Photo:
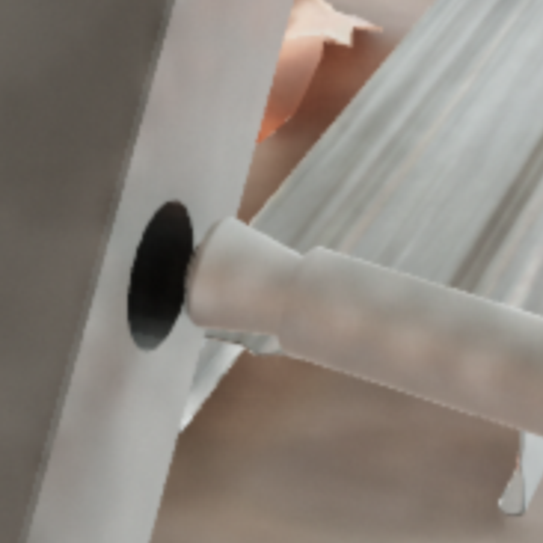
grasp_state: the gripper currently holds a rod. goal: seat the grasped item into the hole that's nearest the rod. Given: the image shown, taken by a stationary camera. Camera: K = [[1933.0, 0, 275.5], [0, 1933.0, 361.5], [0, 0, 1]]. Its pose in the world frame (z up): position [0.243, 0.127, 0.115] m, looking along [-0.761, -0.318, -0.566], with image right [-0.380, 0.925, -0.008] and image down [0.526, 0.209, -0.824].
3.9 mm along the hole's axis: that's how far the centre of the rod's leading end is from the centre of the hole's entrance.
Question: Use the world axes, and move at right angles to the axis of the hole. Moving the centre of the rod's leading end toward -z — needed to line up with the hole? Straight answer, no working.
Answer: Yes
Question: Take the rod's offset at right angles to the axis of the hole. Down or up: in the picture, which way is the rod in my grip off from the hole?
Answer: up
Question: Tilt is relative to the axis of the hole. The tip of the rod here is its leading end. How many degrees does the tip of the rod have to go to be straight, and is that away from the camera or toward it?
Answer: 6°, away from the camera
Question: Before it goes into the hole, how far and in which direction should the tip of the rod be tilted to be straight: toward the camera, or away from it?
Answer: 6° away from the camera
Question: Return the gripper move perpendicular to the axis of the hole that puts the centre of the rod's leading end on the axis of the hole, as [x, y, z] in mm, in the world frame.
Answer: [-1.4, 0.0, -2.8]
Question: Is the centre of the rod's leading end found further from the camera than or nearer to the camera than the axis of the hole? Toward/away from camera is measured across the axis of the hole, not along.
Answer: Nearer
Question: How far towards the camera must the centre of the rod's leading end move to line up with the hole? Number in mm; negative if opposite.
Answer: -2.7
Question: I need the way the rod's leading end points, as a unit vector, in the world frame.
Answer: [0.04, -0.99, 0.14]
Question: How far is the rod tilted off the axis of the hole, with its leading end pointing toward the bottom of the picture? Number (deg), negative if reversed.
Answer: -6
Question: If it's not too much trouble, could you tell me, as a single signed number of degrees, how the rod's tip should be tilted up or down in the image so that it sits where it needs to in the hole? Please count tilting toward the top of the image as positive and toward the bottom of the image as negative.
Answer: -6°
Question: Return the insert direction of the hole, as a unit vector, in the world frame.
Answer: [0.00, -1.00, 0.00]
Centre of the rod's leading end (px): [194, 265]
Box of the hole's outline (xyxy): [127, 200, 193, 351]
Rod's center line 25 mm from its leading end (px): [468, 353]
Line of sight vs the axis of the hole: 68°
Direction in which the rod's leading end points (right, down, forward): [-0.93, -0.30, 0.21]
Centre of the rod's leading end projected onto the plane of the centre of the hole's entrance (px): [153, 257]
